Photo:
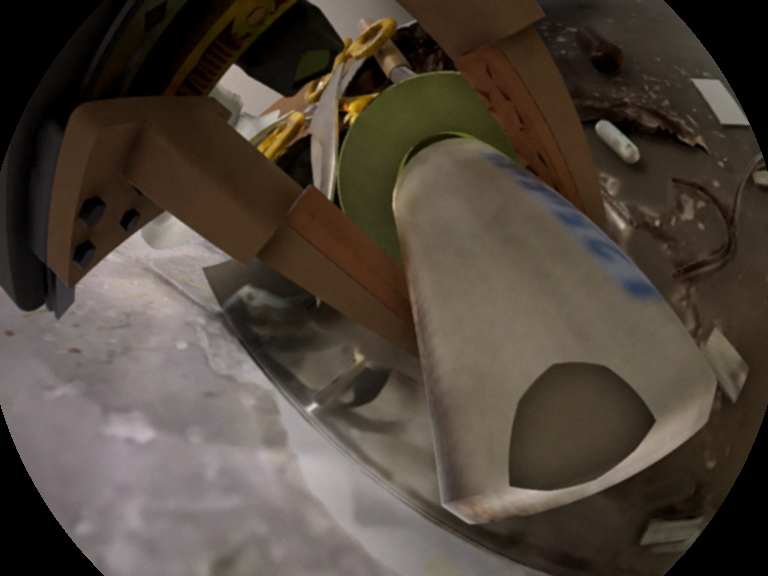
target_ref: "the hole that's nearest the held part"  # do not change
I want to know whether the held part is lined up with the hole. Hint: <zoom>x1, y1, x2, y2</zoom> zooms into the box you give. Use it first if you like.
<zoom>230, 70, 640, 480</zoom>
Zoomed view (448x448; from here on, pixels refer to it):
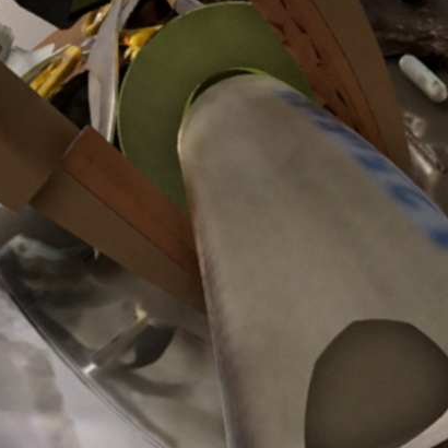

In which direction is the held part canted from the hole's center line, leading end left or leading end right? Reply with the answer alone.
Left

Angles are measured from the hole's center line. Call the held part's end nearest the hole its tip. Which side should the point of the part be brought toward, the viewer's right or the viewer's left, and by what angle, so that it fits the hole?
The viewer's right, 10°

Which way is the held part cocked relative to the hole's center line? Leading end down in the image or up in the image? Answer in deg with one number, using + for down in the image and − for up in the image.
-11

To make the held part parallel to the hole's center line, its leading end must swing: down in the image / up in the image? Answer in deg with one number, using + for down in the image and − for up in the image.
11

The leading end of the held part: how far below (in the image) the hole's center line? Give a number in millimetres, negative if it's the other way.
0

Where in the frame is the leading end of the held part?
(248, 142)

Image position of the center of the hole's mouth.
(243, 127)

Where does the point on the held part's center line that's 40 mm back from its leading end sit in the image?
(329, 296)

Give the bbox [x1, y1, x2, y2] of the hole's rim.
[182, 68, 301, 183]

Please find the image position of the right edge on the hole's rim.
(301, 134)

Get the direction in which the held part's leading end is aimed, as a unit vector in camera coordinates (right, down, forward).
[-0.03, -0.67, 0.74]

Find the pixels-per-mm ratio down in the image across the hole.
3.7

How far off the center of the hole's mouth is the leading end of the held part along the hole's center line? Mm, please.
Unclear from nearly end-on: roughly 7 to 18 mm. A look from the side would settle it.

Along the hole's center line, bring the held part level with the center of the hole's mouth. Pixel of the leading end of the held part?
(241, 128)

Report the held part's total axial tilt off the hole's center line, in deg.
15°
